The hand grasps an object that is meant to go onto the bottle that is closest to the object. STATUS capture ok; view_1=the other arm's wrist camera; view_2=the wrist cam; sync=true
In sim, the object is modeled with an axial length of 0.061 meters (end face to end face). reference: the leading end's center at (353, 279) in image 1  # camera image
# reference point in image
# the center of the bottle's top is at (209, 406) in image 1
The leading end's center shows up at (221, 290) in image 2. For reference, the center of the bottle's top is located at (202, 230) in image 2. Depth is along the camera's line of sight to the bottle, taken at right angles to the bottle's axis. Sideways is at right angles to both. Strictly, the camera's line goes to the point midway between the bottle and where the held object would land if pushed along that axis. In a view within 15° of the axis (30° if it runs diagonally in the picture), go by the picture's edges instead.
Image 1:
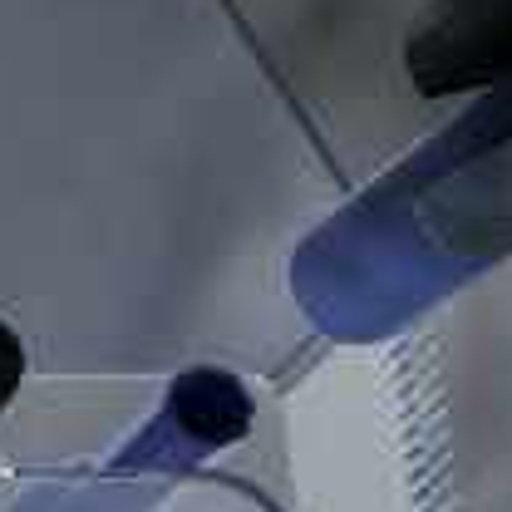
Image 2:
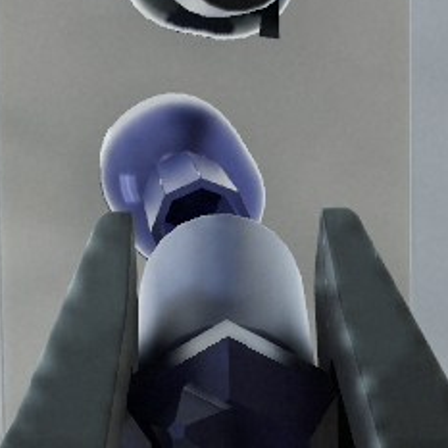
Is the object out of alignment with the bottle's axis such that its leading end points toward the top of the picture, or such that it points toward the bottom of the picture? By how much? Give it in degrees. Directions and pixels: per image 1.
Up, 6°
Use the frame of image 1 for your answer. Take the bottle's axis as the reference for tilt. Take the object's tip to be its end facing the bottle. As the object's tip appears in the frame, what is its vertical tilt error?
Tip tilted up
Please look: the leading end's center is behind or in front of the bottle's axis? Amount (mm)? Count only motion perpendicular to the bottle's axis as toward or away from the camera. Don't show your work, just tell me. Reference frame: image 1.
Behind, 1 mm
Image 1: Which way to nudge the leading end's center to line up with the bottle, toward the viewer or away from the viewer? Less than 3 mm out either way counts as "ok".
ok
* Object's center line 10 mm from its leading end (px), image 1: (407, 240)
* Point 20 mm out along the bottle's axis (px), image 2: (212, 254)
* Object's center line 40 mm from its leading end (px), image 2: (227, 415)
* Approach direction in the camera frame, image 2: [-0.09, -0.07, 0.99]
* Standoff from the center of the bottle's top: 35 mm
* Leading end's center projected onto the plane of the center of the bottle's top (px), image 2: (202, 241)
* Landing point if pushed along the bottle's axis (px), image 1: (220, 406)
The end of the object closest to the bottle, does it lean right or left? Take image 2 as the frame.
It leans right.
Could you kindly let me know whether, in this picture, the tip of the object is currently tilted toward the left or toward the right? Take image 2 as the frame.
The tip is tilted toward the right.
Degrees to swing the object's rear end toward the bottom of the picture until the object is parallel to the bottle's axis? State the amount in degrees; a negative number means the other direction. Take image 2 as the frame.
-5
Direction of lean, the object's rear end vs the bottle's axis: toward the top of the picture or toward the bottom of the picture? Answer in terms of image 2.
Down
